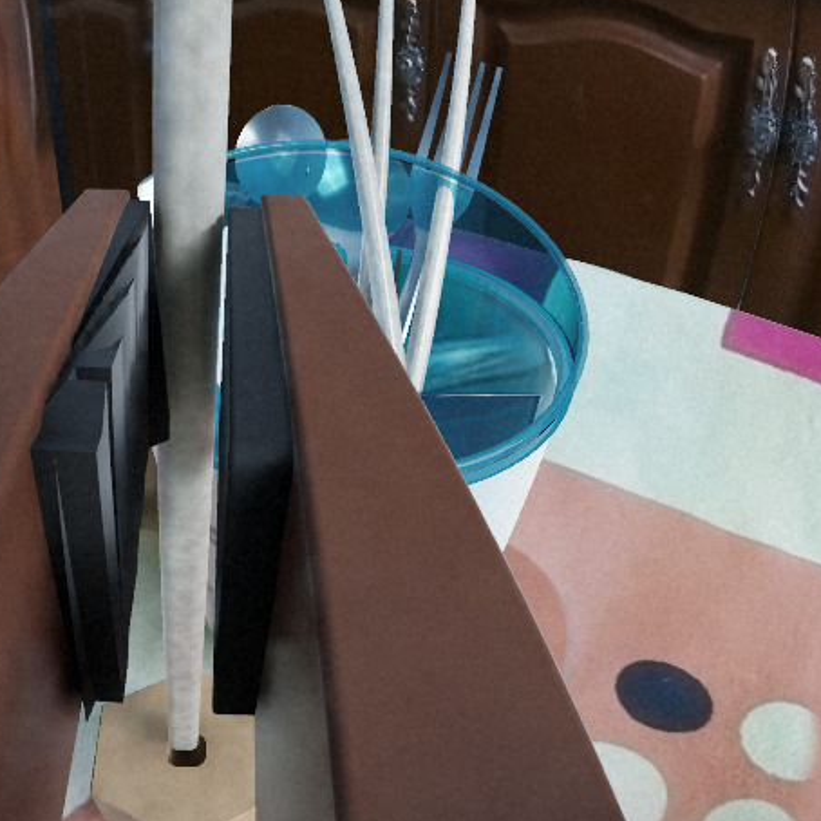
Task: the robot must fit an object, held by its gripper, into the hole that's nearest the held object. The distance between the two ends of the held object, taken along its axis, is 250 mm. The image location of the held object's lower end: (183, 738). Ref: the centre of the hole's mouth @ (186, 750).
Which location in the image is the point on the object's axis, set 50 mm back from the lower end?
(183, 648)

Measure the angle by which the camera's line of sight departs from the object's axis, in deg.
19 degrees

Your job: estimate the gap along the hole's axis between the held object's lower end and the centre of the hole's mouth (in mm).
5.6 mm

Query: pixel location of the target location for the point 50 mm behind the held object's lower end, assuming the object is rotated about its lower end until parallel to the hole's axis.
(163, 624)

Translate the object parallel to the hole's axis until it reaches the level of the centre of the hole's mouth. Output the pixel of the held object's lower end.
(185, 747)

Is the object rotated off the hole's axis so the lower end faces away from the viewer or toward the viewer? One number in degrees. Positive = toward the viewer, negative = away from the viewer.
-7

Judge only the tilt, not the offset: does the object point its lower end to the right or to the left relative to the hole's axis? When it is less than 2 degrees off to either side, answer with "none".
Left
